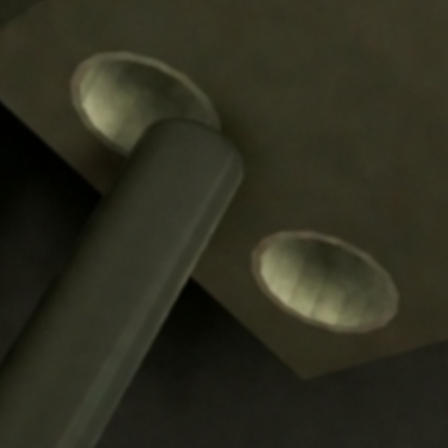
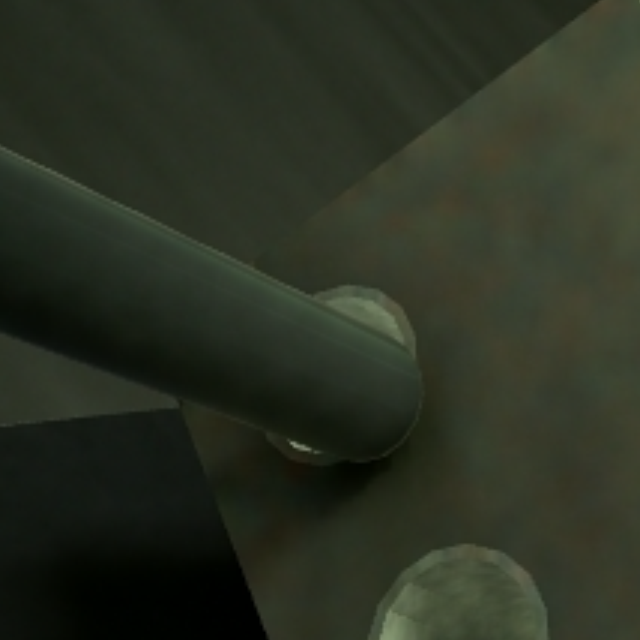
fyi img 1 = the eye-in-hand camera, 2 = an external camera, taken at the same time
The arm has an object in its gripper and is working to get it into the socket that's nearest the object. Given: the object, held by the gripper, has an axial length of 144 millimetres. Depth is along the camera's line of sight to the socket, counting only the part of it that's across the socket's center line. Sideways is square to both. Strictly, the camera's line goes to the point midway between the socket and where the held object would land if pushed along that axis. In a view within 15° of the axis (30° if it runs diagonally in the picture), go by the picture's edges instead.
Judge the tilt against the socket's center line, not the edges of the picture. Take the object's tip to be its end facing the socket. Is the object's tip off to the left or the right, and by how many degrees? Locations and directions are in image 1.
The right, 3°
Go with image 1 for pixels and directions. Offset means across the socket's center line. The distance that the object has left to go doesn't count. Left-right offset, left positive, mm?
-6.5 mm
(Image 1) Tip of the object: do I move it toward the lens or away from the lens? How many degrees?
Away from the lens, 5°
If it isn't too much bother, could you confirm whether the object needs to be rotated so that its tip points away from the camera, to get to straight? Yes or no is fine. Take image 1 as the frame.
Yes
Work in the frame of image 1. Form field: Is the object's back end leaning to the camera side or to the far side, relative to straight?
The back end leans 5° to the far side.
